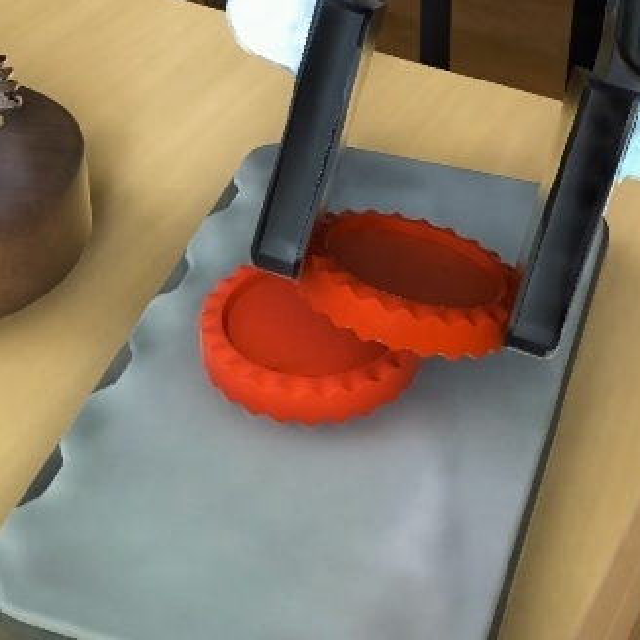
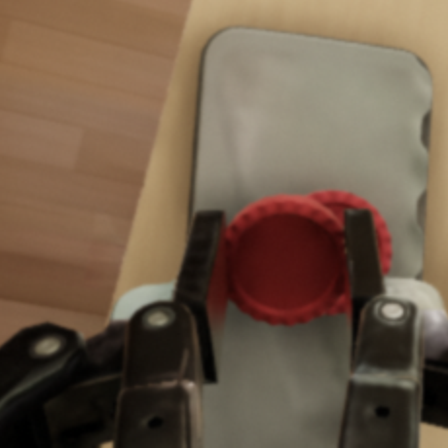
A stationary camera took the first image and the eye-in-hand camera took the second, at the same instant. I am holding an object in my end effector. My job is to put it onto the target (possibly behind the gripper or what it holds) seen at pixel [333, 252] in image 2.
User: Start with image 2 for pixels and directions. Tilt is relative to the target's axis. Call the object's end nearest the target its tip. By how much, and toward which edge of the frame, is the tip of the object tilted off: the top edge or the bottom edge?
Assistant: 15° toward the top edge
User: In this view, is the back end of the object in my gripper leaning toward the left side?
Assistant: Yes
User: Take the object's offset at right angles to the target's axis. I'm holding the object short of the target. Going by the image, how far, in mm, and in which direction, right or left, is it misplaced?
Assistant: 13 mm, left
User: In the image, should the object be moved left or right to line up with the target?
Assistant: Right
